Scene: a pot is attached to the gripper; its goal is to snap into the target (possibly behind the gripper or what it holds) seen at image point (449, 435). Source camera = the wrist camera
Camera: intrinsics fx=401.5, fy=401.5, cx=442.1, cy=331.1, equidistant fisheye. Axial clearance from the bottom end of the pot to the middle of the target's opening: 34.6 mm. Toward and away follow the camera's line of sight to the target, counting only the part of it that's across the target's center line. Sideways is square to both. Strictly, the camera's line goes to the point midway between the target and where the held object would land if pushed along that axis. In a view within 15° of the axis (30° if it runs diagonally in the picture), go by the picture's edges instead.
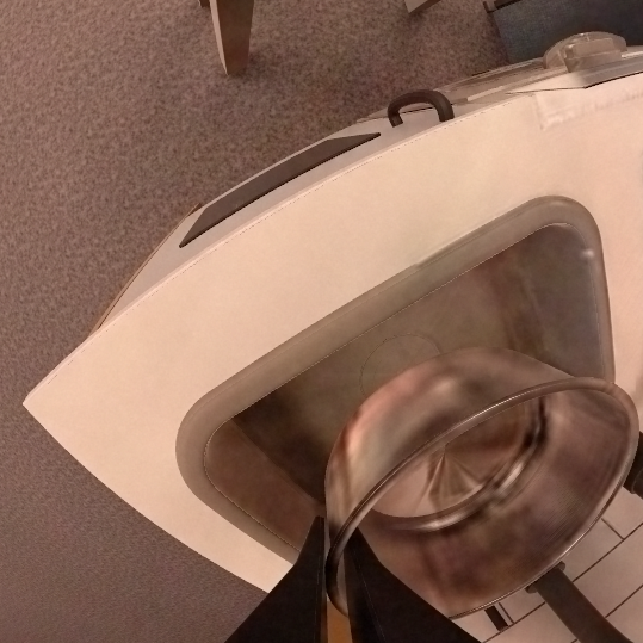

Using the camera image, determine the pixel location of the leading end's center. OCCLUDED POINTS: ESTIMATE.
(444, 450)

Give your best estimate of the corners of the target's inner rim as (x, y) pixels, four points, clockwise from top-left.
(172, 455), (582, 203), (608, 408), (351, 585)

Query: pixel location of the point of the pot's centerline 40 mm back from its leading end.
(495, 520)

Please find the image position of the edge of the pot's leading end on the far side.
(480, 495)

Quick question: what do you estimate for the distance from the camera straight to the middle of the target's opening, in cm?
21.4 cm

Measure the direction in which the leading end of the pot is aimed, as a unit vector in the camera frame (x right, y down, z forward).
[-0.44, -0.41, 0.80]

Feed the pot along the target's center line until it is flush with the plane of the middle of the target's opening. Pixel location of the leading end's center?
(410, 404)

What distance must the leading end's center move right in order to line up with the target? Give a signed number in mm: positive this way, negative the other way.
6.0

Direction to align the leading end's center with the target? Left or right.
Right

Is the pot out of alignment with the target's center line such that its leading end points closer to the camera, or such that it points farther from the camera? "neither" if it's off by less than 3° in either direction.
neither

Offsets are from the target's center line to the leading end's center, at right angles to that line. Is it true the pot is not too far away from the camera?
Yes

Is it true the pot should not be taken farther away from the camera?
No
